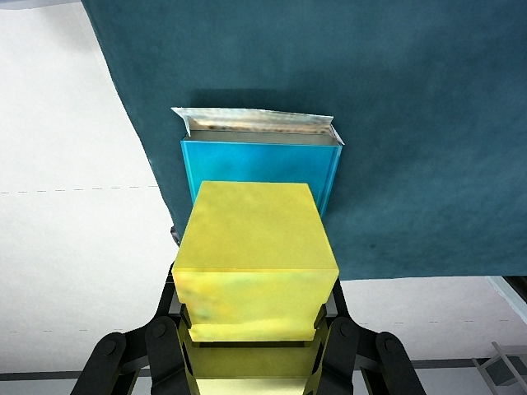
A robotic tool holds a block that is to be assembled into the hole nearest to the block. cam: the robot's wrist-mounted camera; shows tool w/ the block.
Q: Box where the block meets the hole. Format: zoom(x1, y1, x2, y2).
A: zoom(140, 155, 380, 395)
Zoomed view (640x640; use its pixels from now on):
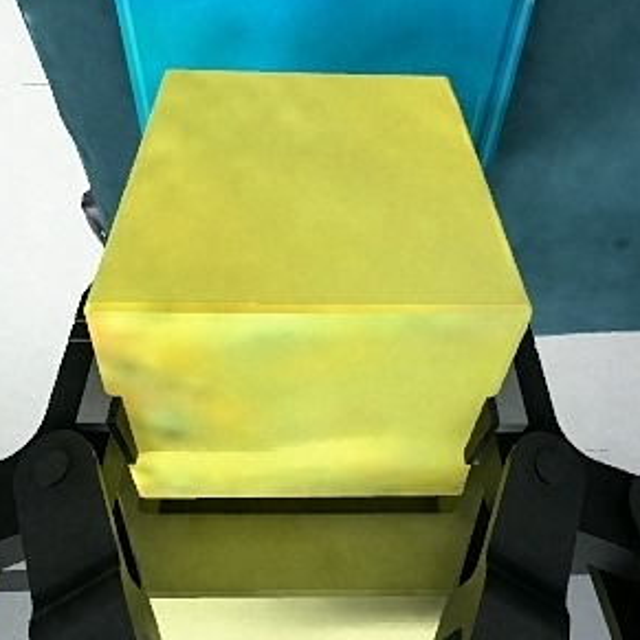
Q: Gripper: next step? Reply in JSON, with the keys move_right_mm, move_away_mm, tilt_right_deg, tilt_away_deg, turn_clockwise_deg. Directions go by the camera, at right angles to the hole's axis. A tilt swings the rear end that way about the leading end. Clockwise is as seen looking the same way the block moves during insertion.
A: {"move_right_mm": 0.2, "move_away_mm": -0.4, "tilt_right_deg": 0, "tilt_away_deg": -1, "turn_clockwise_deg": 1}
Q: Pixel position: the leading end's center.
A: (303, 357)
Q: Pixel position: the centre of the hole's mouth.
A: (303, 363)
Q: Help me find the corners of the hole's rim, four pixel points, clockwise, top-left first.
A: (189, 256), (420, 259), (462, 513), (135, 514)
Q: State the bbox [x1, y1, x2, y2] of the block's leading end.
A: [138, 254, 462, 501]
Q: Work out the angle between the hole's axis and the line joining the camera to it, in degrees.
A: 30 degrees
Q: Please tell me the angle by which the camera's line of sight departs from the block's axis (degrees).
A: 32 degrees
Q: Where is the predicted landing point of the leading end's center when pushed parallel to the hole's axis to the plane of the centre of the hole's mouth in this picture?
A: (303, 362)
